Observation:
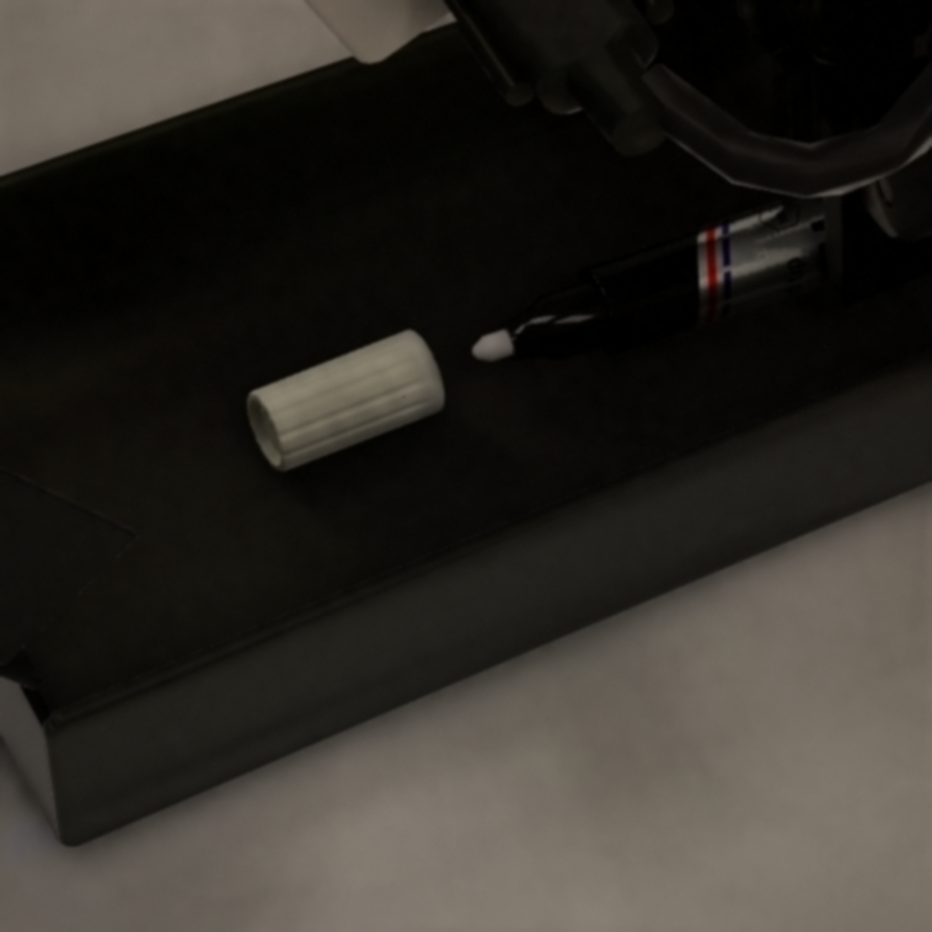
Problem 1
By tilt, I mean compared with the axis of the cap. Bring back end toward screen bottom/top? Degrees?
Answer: Toward screen top, 3°
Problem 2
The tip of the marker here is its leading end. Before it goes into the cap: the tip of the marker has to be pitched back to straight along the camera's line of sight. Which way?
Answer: Toward the lens
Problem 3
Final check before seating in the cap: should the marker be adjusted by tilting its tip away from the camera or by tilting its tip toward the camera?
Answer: It should be adjusted by tilting its tip 6° toward the camera.
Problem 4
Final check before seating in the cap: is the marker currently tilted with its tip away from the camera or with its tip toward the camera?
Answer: It is tilted with its tip 6° away from the camera.
